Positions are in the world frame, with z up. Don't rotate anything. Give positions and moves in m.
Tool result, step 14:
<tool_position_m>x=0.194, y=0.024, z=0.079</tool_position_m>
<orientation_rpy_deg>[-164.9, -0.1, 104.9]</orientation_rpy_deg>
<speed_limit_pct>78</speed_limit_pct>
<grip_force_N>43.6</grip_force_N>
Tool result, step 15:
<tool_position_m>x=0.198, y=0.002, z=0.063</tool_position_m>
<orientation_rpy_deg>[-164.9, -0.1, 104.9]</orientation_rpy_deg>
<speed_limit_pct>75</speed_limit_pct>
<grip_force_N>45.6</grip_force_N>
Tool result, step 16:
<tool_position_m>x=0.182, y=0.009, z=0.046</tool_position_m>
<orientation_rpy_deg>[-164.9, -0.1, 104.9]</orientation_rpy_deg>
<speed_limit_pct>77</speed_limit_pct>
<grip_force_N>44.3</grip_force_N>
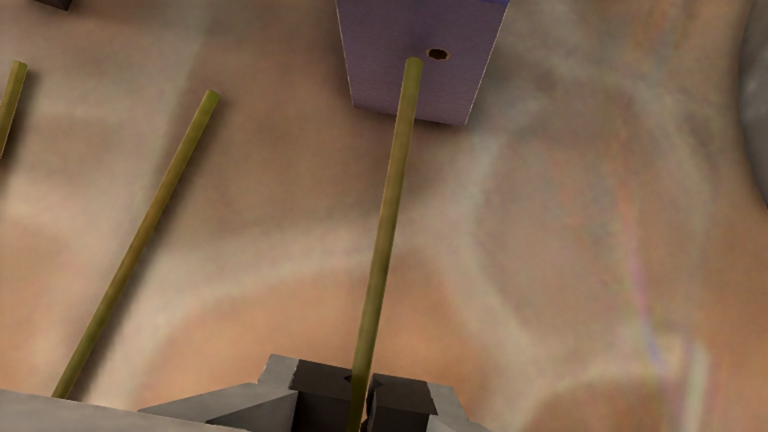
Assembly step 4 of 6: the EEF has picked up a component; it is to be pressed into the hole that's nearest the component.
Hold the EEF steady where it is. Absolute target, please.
x=0.182, y=0.009, z=0.046
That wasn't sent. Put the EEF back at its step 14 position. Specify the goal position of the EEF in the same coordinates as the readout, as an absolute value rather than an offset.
x=0.194, y=0.024, z=0.079
